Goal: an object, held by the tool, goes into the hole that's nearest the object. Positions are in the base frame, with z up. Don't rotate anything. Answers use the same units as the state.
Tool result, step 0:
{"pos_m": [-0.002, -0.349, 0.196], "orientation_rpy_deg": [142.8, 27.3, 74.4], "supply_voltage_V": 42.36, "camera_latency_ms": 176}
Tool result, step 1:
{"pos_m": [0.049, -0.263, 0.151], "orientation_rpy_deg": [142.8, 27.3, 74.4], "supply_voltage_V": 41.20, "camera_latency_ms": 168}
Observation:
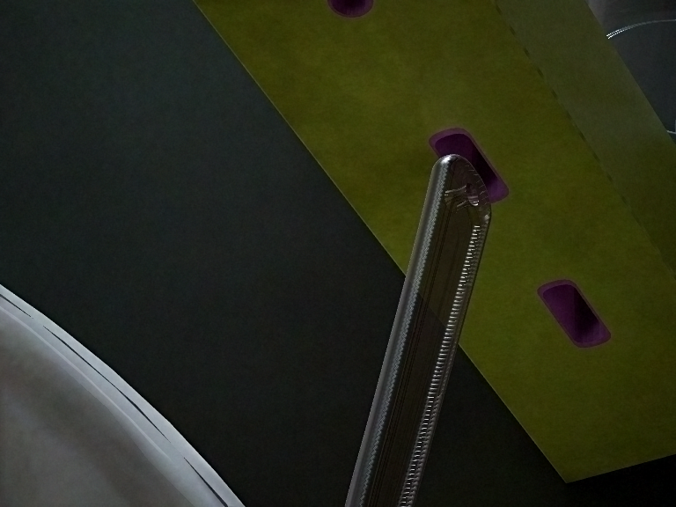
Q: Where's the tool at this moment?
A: [0.049, -0.263, 0.151]
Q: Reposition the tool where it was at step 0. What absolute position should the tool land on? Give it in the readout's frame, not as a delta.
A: [-0.002, -0.349, 0.196]
